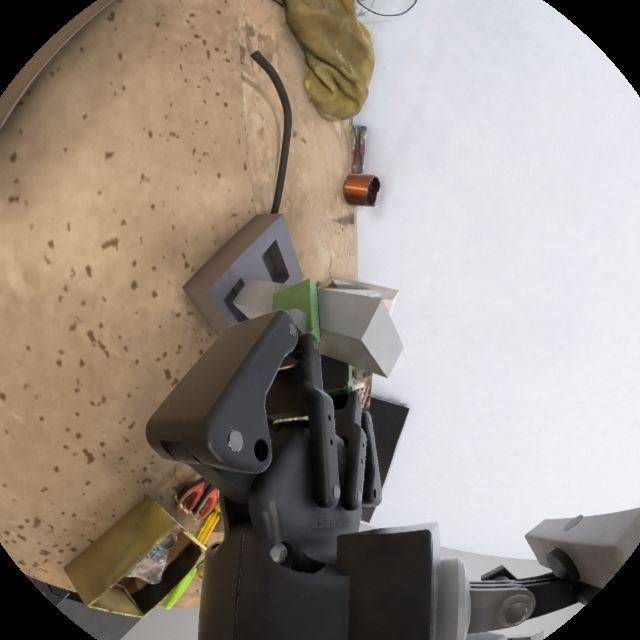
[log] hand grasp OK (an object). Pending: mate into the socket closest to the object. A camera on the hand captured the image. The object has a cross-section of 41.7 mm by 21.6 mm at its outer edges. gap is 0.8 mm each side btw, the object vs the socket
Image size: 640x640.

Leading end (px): (257, 308)
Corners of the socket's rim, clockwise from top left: (241, 277), (261, 315), (246, 336), (222, 298)
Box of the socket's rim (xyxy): [222, 277, 261, 336]
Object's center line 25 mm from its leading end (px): (276, 313)
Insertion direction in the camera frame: [-0.88, -0.21, 0.43]
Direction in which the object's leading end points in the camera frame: [-0.72, -0.19, 0.67]
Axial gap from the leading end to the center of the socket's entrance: 11.1 mm
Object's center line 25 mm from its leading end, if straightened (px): (283, 314)
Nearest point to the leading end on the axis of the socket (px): (254, 310)
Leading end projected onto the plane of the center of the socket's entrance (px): (246, 305)
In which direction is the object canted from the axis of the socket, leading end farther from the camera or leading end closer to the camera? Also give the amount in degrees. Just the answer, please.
16.6° farther
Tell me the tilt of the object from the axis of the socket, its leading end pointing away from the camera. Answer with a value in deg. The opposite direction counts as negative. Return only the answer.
+16.6
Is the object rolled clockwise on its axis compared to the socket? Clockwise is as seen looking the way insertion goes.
No
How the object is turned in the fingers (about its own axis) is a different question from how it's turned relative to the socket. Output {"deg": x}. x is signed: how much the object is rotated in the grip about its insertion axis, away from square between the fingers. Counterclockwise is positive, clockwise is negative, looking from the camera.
{"deg": 2.9}
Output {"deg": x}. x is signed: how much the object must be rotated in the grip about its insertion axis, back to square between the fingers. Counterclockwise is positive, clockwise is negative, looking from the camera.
{"deg": -2.9}
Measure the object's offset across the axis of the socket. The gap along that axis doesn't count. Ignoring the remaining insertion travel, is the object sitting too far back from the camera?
Yes.
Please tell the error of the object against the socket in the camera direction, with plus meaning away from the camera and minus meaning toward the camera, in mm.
+2.9 mm
